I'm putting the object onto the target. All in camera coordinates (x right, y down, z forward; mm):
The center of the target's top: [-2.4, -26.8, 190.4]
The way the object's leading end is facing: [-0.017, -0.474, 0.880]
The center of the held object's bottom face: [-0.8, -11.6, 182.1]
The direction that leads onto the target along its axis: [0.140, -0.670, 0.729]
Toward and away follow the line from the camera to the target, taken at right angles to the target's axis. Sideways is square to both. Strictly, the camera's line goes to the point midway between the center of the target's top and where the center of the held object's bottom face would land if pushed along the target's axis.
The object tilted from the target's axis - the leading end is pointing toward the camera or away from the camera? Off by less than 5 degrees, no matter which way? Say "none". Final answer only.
Away
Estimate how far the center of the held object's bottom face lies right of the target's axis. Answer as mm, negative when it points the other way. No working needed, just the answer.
4.9
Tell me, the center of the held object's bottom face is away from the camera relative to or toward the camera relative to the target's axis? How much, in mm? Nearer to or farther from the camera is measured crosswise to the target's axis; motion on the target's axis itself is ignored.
Away, 4.7 mm
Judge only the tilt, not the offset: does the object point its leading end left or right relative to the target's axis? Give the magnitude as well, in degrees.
Left, 6 degrees
